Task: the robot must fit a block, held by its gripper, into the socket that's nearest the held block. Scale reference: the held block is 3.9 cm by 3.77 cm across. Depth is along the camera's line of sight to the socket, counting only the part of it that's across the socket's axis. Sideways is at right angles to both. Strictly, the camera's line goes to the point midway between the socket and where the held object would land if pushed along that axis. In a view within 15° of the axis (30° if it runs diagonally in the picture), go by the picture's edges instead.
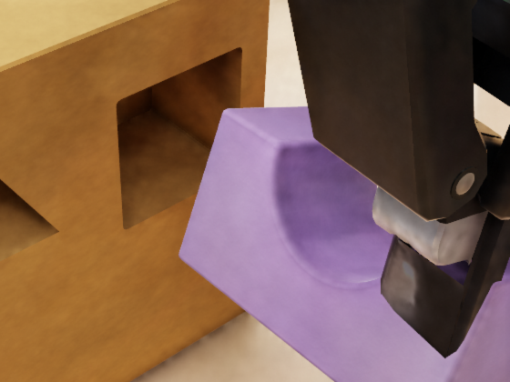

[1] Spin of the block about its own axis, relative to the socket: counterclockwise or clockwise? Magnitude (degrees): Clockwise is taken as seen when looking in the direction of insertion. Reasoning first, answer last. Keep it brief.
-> Across its leading end, its midline runs from (230, 248) to (278, 104)
Matched to the socket, that would run from (252, 240) to (254, 111)
So it's rolled about 22° clockwise
So: clockwise, 22°
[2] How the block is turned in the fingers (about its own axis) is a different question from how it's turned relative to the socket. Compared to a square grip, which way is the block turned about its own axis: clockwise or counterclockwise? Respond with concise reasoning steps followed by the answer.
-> Across its leading end, its midline runs from (230, 248) to (278, 104)
Square in the fingers, that would run from (241, 245) to (266, 106)
So it's rolled about 11° clockwise
So: clockwise
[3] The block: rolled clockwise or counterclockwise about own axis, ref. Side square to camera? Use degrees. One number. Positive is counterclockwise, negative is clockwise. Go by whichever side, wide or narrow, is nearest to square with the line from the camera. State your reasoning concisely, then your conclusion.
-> Across its leading end, its midline runs from (230, 248) to (278, 104)
Square to the camera, that would run from (208, 245) to (299, 111)
So it's rolled about 26° counterclockwise
So: 26
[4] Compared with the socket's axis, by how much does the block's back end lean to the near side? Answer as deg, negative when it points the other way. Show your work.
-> If it were straight, the block would be seen about 55° from end-on
It's seen about 54° from end-on
Its back end leans 55 - 54 = 1° to the near side, so its leading end points to the far side
So: 1
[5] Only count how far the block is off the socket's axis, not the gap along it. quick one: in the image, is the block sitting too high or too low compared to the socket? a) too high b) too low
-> a
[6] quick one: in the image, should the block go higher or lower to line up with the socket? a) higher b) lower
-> b
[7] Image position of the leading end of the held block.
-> (253, 178)
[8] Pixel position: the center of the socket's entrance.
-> (182, 139)
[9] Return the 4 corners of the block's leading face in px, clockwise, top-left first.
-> (221, 106), (329, 103), (281, 240), (174, 257)
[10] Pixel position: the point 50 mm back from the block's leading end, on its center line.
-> (410, 286)
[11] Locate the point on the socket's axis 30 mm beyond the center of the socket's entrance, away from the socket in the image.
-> (260, 198)
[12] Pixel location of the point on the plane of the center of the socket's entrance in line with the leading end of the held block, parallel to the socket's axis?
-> (186, 129)
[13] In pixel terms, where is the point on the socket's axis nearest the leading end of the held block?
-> (248, 189)
